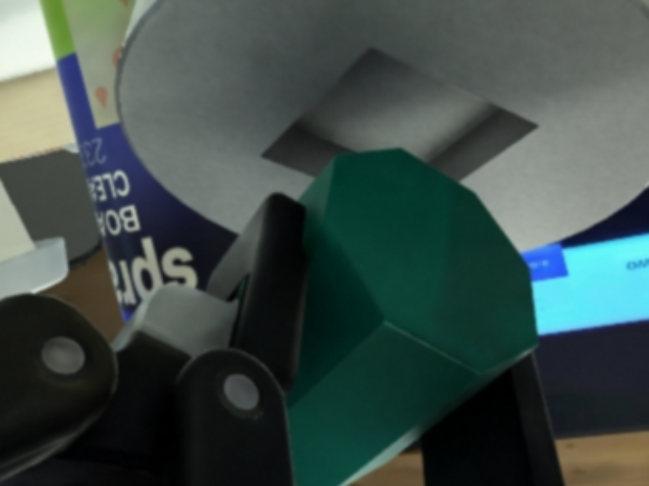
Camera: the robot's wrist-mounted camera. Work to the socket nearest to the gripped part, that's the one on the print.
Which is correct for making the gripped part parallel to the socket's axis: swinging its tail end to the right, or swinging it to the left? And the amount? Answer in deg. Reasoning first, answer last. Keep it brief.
Leading end at (371, 238)
30 mm back along its center line: (355, 373)
If it were straight, that would be at (365, 405)
The difference has a component of 9.6 px to the left
At about 6.43 px/mm, that's 9.6 / 6.43 = 1.5 mm
Its tail end leans asin(1.5 / 30) = 3° that way, so its leading end points to the right
=> 3° right

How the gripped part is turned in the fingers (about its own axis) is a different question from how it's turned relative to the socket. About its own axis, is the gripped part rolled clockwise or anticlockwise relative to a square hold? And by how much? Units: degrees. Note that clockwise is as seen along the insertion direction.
1° anticlockwise

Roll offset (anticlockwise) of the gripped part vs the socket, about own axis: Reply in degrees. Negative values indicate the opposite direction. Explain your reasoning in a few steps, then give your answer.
Across its leading end, its midline runs from (328, 213) to (413, 262)
Matched to the socket, that would run from (328, 213) to (413, 262)
So it's rolled about 0°
=> 0

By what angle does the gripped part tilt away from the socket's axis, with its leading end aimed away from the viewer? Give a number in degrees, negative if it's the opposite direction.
18

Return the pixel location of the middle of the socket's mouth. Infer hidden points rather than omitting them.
(393, 141)

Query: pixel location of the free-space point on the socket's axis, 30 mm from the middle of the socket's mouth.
(390, 280)

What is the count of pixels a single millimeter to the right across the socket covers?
5.0

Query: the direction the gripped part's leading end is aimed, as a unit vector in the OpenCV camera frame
[0.11, -0.55, 0.83]

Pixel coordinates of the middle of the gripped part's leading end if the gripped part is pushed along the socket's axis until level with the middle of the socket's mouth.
(375, 140)
